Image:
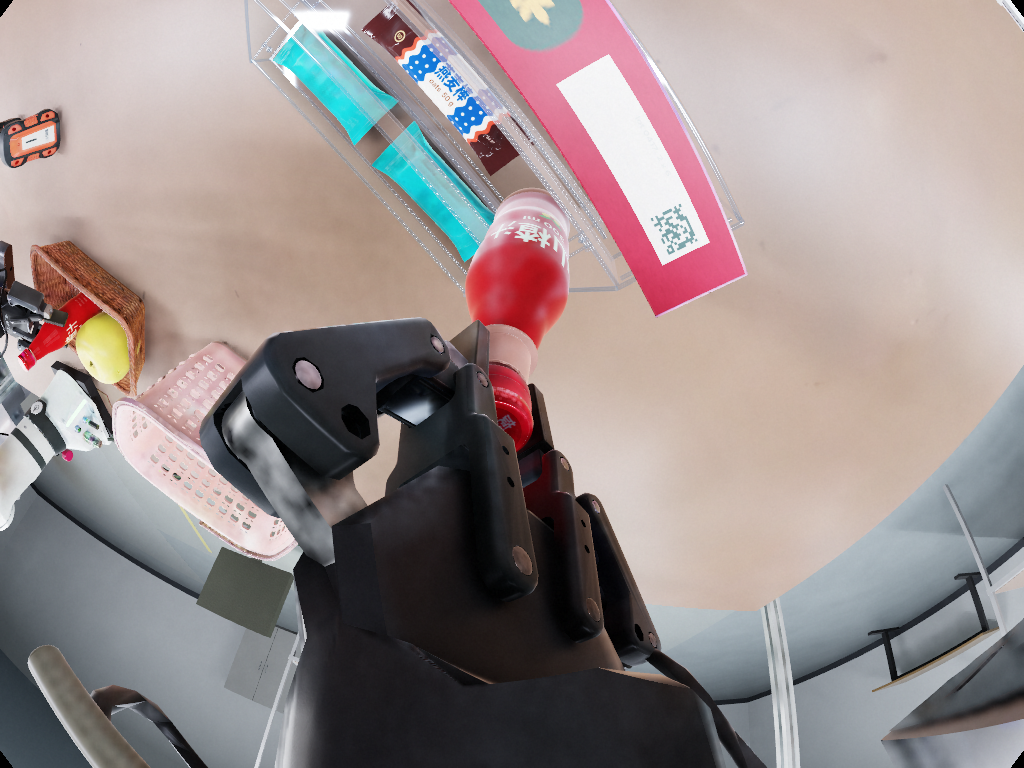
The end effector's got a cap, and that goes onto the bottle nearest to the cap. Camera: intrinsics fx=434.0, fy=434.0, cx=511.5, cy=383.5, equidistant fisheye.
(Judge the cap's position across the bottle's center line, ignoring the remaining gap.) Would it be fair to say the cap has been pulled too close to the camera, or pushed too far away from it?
pushed

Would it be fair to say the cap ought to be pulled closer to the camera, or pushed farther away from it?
pulled

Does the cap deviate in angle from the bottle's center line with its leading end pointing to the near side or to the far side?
far side

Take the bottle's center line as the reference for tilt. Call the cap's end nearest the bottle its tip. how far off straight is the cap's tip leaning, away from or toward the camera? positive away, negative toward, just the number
+9°

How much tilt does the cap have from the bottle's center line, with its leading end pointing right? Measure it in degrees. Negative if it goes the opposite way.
-7

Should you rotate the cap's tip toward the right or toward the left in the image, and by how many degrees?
Toward the right, 7°
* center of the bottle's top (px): [494, 385]
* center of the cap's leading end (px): [490, 397]
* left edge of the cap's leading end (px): [451, 391]
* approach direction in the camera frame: [0.12, -0.64, 0.76]
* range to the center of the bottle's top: 15.5 cm
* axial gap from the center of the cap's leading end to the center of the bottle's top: 0.0037 m
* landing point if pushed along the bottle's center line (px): [492, 390]
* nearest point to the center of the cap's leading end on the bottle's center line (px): [492, 392]
